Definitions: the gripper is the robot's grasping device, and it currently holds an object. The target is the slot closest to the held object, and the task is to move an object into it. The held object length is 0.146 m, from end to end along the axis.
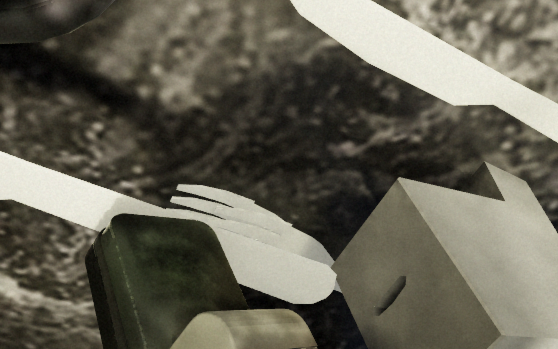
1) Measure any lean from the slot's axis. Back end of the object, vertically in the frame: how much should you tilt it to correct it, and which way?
11°, down
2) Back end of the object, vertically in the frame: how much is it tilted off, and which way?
11°, up
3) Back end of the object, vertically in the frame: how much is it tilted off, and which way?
11°, up
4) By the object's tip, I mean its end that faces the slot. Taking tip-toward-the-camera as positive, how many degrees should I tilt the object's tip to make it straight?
-3 degrees
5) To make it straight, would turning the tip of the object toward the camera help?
No
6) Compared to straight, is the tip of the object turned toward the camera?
Yes
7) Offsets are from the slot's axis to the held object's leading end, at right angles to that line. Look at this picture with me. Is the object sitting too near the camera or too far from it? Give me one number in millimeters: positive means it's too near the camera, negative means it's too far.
+3.8 mm
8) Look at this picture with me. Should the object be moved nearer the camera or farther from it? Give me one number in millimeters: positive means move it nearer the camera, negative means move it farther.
-3.8 mm
